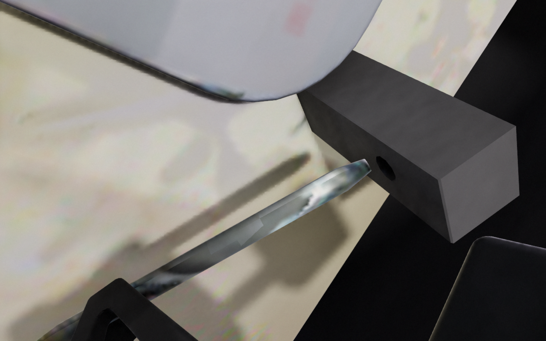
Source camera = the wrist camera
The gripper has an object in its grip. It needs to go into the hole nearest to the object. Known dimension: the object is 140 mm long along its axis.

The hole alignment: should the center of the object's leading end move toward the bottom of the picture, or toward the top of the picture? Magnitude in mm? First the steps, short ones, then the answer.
Leading end at (367, 164), hole at (385, 168)
Gap along the axis ≈ 4.9 mm
Pushed straight in, it lands at (378, 157)
Its miss has a component of 13.3 px toward the top of the picture
Scale that way ≈ 2.78 px/mm
Offset = 13.3 / 2.78 = 4.8 mm
Answer: down, 4.8 mm

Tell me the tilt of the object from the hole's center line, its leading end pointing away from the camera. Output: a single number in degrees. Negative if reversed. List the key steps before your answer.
If it were straight, the object would be seen about 72° from end-on
It's seen about 83° from end-on
Its rear end leans 83 - 72 = 11° further from the camera, so its leading end points nearer to the camera
Answer: -11

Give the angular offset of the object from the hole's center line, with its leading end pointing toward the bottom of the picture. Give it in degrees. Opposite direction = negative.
5

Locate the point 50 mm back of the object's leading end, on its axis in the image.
(247, 231)

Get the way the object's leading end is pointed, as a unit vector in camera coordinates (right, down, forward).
[0.87, -0.49, -0.05]

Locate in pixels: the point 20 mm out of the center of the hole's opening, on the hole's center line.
(341, 199)

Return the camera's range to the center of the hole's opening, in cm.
17.3 cm
